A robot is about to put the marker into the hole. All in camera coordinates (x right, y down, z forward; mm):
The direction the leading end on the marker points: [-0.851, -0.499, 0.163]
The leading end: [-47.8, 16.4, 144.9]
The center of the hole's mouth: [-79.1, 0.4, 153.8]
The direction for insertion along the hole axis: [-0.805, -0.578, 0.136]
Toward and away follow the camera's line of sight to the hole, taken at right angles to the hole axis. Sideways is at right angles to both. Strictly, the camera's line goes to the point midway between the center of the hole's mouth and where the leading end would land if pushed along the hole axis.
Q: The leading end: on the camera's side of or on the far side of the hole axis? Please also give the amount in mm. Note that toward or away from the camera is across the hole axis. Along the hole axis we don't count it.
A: camera's side, 5 mm
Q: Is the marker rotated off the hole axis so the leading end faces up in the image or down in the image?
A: down
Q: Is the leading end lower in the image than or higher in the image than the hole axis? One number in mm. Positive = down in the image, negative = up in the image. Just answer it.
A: -4
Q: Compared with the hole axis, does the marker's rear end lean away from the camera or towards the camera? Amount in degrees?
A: towards, 3 deg
